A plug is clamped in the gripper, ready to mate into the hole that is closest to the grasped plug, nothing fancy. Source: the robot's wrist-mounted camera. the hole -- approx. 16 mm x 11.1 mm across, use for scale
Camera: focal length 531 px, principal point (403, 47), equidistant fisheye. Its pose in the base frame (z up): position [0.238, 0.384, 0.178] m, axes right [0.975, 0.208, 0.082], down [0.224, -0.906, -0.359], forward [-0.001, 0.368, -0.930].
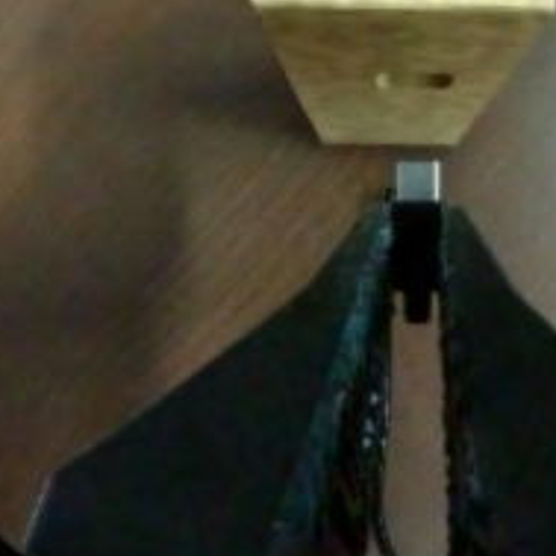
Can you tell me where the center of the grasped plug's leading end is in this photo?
(418, 162)

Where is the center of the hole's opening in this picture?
(414, 81)

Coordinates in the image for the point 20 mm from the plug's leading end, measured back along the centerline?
(417, 264)

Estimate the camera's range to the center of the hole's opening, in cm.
11.1 cm

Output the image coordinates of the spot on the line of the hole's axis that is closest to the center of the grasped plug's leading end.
(415, 164)

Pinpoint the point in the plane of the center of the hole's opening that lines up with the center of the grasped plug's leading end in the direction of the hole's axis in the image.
(418, 76)

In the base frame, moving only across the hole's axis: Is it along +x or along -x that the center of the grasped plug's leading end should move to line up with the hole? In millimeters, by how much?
0 mm

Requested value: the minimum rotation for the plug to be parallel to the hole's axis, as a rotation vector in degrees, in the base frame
[-5, -1, 0]

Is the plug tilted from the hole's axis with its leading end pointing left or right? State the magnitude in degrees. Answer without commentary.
0°

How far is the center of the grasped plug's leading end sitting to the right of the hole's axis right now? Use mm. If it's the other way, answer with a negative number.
1

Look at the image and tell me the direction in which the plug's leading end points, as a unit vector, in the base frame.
[-0.21, 0.97, 0.10]

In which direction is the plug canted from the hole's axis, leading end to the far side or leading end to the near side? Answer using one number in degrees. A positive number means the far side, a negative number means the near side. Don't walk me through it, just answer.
-6

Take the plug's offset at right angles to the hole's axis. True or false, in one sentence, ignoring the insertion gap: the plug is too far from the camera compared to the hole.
False, it is not too far from the camera.

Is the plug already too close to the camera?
Yes
